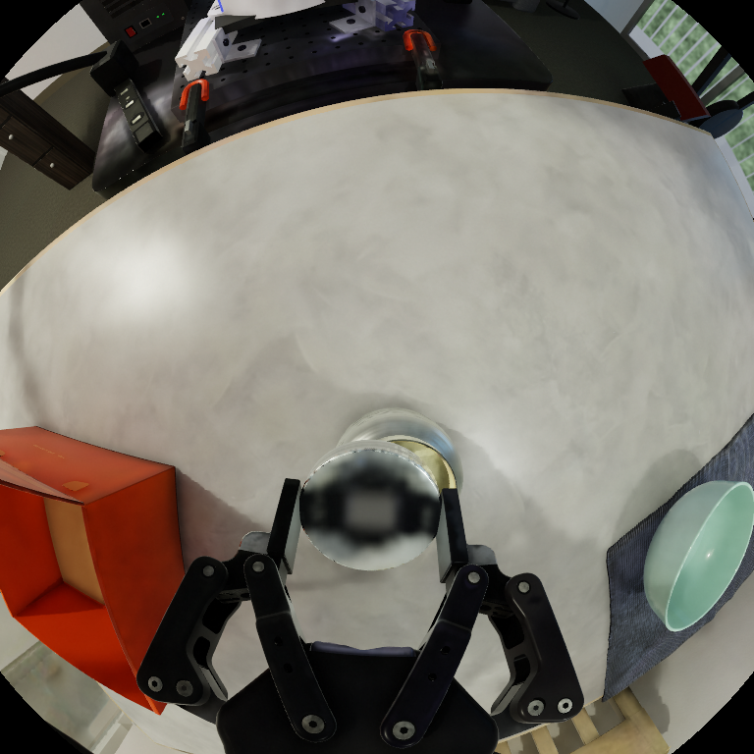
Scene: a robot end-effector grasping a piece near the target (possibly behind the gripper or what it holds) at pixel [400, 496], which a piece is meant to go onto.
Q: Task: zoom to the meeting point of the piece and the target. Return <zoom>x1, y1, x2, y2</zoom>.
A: <zoom>250, 280, 540, 570</zoom>
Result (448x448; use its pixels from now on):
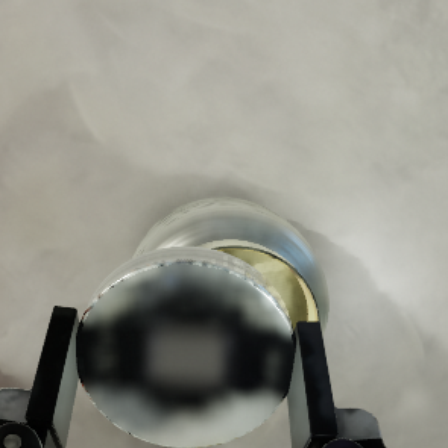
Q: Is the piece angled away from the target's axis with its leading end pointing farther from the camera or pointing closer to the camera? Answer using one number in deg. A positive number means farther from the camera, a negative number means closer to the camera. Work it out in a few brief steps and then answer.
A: If it were straight, the piece would be seen about 21° from end-on
It's seen about 28° from end-on
Its tail end leans 28 - 21 = 7° farther from the camera, so its leading end points closer to the camera
So: -7
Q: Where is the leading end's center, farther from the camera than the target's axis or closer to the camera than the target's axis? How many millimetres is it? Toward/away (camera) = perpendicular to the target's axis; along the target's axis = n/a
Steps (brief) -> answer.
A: Leading end at [186, 344], target at [231, 333]
Gap along the axis ≈ 11.2 mm
Pushed straight on, it lands at [186, 332]
Its miss has a component of 6.3 px closer to the camera
Scale that way ≈ 2.83 px/mm
Offset = 6.3 / 2.83 = 2.2 mm
So: closer, 2.2 mm
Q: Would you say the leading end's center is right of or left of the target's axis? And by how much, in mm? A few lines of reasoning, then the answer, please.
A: Leading end at [186, 344], target at [231, 333]
Gap along the axis ≈ 11.2 mm
Pushed straight on, it lands at [186, 332]
Its miss has a component of 44.6 px left
Scale that way ≈ 3.09 px/mm
Offset = 44.6 / 3.09 = 14.4 mm
So: left, 14.4 mm
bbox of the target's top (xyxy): [141, 246, 318, 411]
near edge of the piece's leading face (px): [173, 245]
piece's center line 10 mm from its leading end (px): [185, 360]
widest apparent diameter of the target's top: 180 px
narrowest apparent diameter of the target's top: 164 px
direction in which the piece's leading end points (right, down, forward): [0.01, -0.11, 0.99]
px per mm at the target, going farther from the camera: 2.8
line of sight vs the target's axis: 21°
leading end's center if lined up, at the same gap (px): [234, 345]
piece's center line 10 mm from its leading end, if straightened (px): [186, 356]
